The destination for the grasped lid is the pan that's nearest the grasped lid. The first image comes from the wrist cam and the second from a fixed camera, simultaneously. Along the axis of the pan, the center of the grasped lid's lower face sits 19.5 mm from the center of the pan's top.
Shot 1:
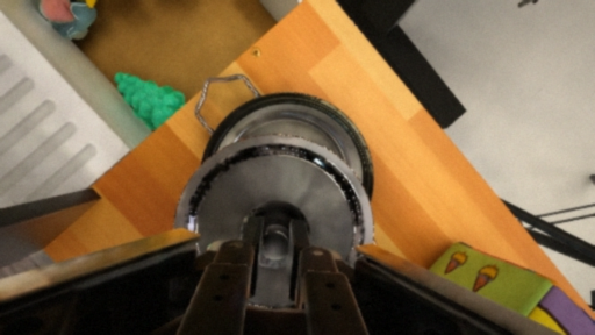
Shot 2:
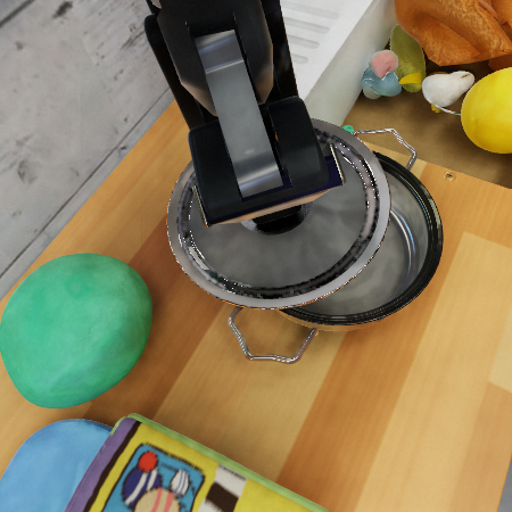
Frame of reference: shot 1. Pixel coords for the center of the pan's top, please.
(288, 180)
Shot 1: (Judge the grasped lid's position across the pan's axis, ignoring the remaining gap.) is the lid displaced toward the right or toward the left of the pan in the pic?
toward the left
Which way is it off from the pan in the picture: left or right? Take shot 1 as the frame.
Left
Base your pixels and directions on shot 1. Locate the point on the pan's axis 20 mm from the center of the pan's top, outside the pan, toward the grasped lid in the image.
(290, 183)
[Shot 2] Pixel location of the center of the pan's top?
(331, 222)
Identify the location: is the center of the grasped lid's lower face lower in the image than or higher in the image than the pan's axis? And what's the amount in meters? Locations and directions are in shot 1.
0.0250 m lower
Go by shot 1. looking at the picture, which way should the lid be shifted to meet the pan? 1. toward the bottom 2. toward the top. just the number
2
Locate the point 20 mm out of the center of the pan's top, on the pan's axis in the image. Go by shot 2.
(332, 199)
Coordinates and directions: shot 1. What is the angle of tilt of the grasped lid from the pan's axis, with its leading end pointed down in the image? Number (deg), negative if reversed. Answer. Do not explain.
-5.2
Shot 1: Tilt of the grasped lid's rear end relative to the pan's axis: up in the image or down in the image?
Down
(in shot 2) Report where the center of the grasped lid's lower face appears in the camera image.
(274, 205)
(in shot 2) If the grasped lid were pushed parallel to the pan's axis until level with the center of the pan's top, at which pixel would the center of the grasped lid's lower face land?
(277, 227)
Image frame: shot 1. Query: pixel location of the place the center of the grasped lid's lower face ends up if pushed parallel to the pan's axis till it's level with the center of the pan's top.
(275, 223)
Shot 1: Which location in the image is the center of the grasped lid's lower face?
(275, 231)
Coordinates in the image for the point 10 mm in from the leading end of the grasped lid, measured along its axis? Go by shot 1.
(275, 238)
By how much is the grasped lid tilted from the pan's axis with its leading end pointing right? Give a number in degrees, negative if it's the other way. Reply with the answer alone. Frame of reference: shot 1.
0.9
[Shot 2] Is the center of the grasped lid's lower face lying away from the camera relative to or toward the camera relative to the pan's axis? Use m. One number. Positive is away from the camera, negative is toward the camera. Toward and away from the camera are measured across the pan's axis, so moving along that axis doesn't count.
-0.0014
